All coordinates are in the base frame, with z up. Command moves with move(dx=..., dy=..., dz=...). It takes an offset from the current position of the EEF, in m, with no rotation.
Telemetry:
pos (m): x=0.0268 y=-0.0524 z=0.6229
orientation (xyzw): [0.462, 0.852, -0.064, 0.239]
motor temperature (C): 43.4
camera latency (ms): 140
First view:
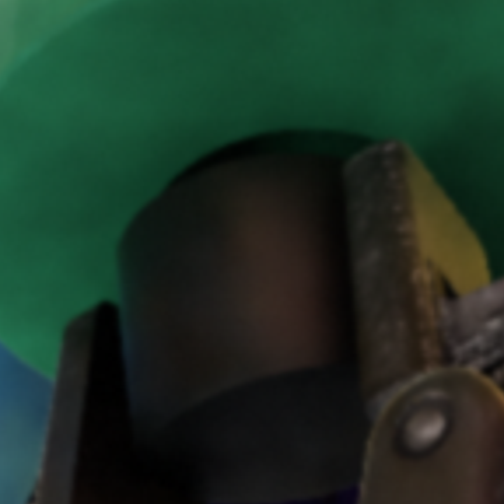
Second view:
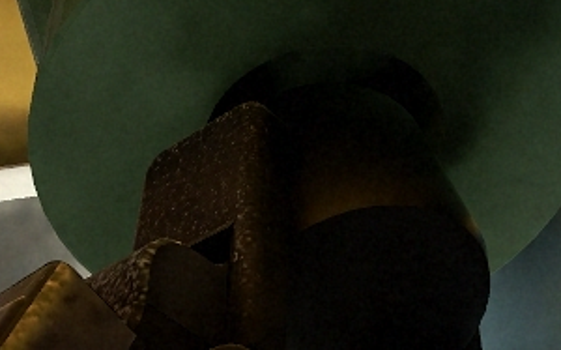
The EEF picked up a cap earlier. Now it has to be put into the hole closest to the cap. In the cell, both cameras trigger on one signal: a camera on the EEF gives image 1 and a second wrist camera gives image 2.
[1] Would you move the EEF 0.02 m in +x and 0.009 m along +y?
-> move(dx=0.0200, dy=0.0090, dz=0.0000)
